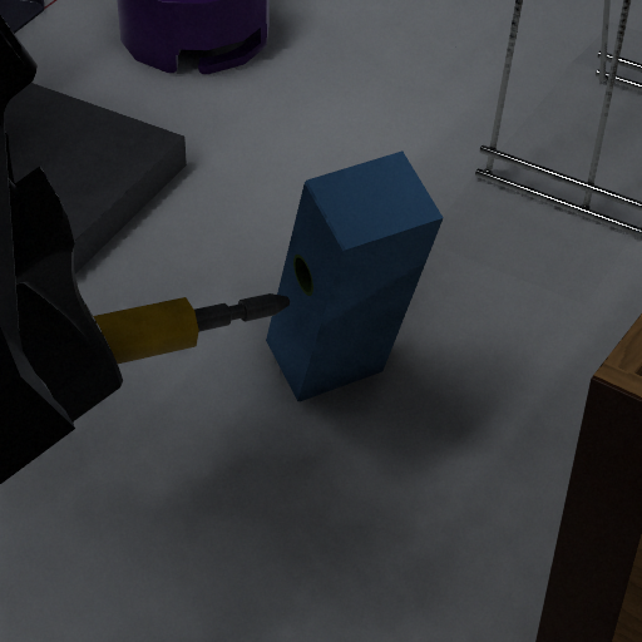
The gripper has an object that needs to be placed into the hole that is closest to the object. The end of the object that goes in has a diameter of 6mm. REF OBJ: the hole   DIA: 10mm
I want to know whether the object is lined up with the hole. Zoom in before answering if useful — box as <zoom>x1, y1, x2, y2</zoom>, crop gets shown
<zoom>190, 200, 390, 400</zoom>
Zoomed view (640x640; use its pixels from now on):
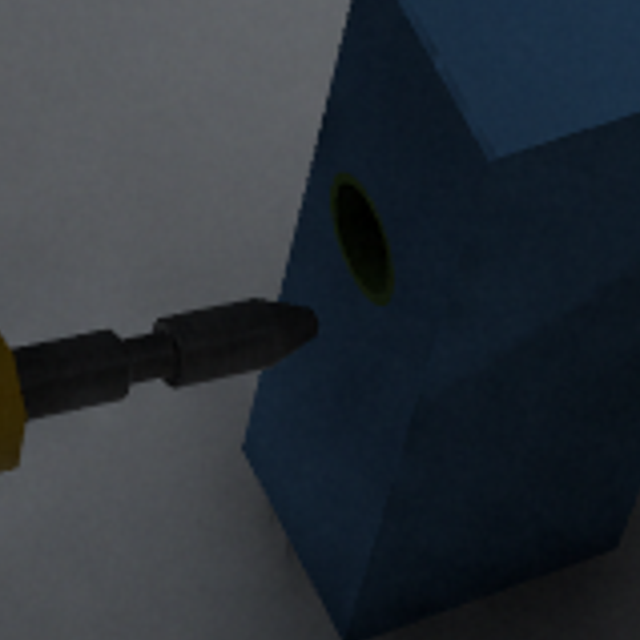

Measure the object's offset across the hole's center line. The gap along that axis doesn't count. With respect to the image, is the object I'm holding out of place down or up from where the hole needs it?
down

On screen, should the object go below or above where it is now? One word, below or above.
above

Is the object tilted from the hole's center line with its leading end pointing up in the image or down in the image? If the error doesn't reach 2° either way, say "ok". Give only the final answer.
down

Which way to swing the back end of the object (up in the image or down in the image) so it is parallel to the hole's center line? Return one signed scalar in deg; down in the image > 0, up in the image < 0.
6

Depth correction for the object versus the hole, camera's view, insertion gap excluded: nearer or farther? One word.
farther

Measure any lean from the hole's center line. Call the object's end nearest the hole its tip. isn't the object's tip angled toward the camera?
no
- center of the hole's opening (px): (361, 239)
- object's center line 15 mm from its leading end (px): (152, 356)
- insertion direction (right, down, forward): [0.89, -0.30, 0.35]
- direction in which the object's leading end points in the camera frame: [0.87, -0.19, 0.45]
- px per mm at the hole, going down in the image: 11.8
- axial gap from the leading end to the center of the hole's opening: 8.7 mm
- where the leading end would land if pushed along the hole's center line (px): (406, 290)
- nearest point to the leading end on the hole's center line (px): (270, 269)
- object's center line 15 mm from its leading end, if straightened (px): (150, 376)
